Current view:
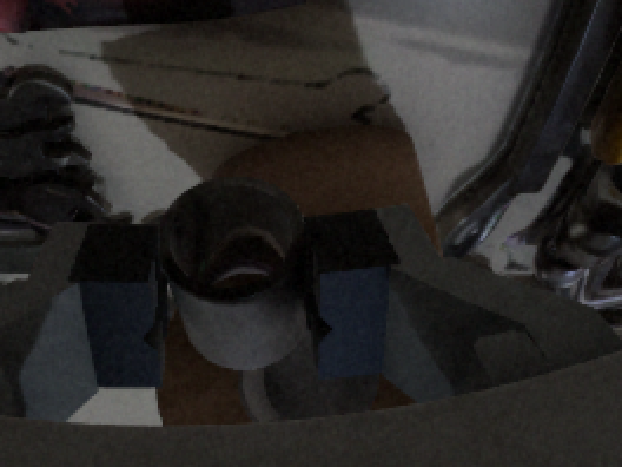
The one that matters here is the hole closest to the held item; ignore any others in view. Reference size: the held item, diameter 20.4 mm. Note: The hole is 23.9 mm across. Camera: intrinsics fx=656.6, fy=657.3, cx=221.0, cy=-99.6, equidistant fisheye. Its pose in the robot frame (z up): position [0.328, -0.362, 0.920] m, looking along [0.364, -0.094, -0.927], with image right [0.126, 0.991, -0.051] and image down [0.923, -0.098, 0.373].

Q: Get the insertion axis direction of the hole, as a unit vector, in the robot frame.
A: [0.87, 0.16, -0.47]

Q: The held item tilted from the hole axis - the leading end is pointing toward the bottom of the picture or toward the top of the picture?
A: down

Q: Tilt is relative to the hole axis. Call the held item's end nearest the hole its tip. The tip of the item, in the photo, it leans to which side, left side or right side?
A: left

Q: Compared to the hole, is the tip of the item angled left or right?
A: Left.

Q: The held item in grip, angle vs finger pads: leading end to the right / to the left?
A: right

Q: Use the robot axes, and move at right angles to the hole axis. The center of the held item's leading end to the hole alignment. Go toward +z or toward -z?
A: +z

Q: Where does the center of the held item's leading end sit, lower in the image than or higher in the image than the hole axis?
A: higher

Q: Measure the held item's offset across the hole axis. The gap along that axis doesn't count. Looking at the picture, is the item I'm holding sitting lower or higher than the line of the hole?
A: higher

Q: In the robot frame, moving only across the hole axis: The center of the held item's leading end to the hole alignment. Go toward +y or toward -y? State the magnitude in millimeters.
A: +y, 6.7 mm

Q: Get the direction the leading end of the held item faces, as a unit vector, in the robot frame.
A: [0.99, -0.02, -0.11]

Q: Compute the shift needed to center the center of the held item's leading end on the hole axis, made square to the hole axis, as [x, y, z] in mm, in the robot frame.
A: [4.7, 6.7, 11.1]
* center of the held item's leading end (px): (246, 315)
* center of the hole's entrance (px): (307, 379)
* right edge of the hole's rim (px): (374, 374)
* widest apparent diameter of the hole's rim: 131 px
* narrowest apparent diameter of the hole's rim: 122 px
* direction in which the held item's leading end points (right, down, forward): [0.11, 0.88, 0.47]
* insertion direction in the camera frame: [0.29, 0.61, 0.73]
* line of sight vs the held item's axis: 26°

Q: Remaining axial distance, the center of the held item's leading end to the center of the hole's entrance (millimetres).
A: Can't tell exactly when looking along the axis: probably 9 to 23 mm. A side view would settle it.
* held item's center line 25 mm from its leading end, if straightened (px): (196, 304)
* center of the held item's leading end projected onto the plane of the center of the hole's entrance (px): (267, 320)
